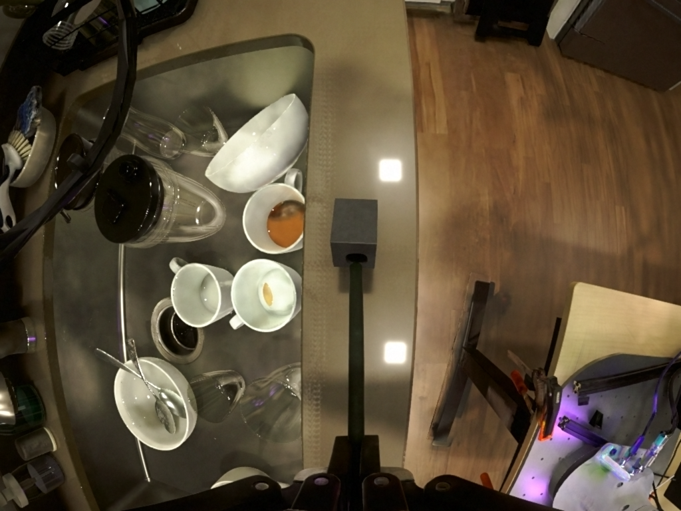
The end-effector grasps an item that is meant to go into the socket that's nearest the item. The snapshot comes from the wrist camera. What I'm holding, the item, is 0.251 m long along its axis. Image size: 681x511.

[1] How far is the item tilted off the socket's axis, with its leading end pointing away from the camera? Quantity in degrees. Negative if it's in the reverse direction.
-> 12
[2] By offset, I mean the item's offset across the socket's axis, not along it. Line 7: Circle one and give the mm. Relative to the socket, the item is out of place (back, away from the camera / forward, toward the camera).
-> Back, away from the camera, 3.0 mm
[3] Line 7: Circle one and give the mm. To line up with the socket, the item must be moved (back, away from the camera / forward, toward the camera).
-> Forward, toward the camera, 3.0 mm
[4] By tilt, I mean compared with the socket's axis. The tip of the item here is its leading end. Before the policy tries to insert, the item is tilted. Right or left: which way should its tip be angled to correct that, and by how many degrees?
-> Right, 3 degrees
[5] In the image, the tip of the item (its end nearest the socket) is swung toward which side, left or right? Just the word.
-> left
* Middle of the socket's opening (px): x=356, y=259
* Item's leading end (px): x=355, y=265
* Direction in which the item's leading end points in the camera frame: [0.02, -0.73, 0.68]
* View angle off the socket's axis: 60 deg
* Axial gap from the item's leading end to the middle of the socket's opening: 2.9 mm
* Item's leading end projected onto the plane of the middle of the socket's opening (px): x=356, y=261
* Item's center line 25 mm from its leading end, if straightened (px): x=353, y=304
